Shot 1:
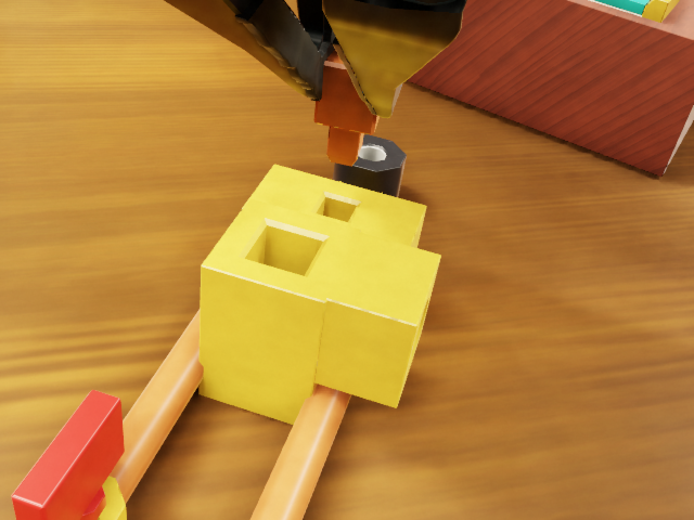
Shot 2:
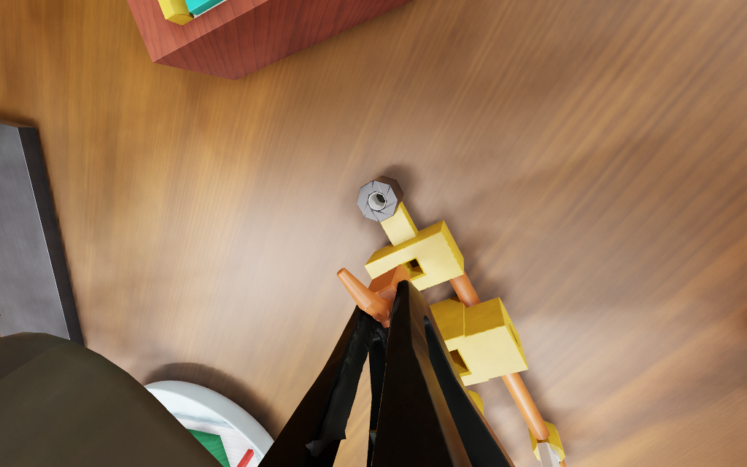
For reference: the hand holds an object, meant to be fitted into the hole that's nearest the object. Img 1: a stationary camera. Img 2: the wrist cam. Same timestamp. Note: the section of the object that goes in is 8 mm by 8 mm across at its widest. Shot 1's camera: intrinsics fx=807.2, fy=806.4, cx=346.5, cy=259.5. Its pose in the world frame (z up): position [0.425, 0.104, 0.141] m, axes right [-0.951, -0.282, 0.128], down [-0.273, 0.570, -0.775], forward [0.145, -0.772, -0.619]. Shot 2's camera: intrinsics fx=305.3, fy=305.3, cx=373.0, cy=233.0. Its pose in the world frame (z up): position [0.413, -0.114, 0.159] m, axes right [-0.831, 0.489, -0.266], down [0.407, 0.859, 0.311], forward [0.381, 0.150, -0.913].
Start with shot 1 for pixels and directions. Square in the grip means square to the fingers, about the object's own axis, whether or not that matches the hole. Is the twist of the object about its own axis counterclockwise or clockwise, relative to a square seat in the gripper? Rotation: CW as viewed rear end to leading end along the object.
counterclockwise
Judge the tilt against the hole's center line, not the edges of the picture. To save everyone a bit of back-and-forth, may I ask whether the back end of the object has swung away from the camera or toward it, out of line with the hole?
Toward
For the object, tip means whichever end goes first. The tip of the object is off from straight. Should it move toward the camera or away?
toward
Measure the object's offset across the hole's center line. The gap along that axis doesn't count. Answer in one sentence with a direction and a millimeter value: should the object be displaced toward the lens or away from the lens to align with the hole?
It should be displaced 5.6 mm toward the lens.
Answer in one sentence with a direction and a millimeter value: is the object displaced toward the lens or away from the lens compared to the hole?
It is displaced 5.6 mm away from the lens.
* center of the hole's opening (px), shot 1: [336, 206]
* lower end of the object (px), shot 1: [343, 158]
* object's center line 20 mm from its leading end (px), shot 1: [352, 90]
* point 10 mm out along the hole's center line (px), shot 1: [341, 174]
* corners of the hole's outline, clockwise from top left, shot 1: [325, 192], [359, 202], [349, 221], [313, 211]
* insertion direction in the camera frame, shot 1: [-0.13, 0.77, 0.62]
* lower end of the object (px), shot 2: [400, 271]
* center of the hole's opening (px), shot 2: [411, 269]
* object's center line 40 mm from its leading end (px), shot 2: [381, 325]
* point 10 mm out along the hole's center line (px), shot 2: [408, 278]
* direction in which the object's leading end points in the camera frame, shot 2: [0.24, -0.35, 0.90]
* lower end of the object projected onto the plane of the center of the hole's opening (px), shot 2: [404, 261]
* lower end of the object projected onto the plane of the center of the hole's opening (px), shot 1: [337, 195]
